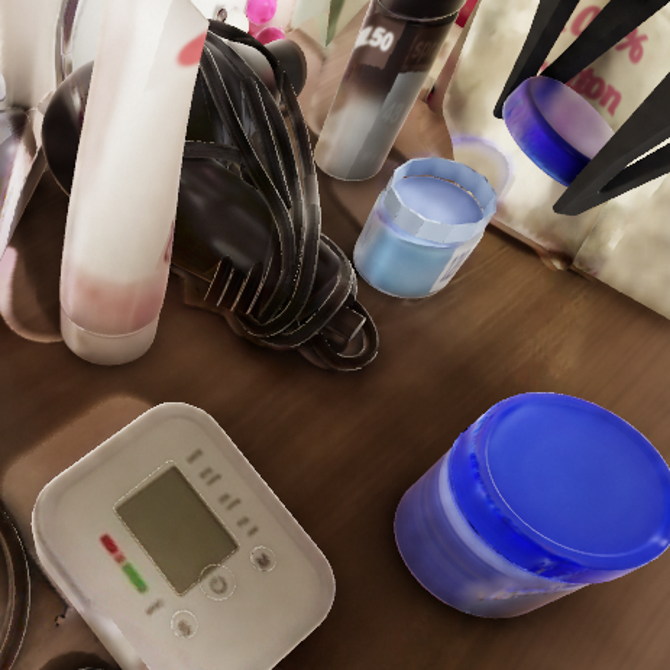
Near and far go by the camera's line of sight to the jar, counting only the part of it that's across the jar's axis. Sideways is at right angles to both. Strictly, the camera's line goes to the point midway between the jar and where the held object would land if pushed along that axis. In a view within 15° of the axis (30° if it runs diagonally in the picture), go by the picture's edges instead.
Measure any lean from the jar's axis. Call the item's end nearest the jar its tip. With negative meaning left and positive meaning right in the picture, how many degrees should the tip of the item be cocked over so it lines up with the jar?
16°

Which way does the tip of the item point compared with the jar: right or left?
Left

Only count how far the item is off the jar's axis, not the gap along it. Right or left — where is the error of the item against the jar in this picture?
Right

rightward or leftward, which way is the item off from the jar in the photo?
rightward

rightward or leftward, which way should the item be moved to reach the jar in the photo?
leftward
